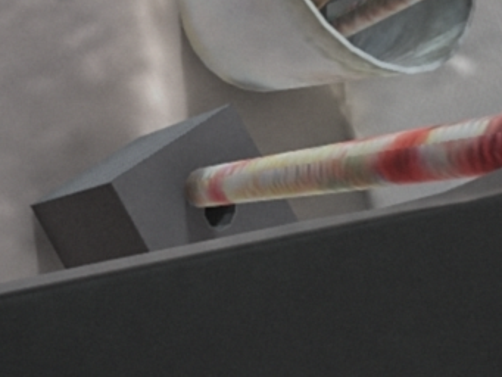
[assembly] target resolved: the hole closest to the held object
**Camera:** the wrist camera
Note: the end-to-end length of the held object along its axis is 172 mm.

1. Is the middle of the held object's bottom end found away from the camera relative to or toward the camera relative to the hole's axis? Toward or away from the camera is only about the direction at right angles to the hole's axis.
toward

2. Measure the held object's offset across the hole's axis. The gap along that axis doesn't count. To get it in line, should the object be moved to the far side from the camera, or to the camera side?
To the far side from the camera, 3 mm.

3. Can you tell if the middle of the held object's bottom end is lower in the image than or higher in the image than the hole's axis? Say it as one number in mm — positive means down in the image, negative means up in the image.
-3

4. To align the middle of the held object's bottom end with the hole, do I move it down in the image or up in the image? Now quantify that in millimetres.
3 mm down

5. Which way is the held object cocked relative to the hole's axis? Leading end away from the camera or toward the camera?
away

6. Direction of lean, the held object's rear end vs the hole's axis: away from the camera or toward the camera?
toward

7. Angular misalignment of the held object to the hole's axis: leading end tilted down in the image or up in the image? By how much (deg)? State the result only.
2° up

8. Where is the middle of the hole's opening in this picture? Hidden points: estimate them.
(219, 206)

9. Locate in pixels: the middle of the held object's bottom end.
(197, 188)

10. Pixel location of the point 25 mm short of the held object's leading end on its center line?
(262, 178)

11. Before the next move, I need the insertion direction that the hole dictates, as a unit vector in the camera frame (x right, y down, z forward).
[-0.49, 0.29, 0.82]

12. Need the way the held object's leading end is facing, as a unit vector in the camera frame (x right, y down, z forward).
[-0.46, 0.26, 0.85]

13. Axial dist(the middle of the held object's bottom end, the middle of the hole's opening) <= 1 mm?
yes

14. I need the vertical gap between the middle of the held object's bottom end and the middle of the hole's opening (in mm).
1

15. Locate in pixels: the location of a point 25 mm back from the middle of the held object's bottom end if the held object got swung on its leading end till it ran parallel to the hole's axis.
(268, 171)

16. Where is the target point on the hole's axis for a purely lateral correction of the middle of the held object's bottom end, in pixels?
(221, 206)

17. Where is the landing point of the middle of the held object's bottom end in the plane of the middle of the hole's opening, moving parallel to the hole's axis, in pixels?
(195, 188)
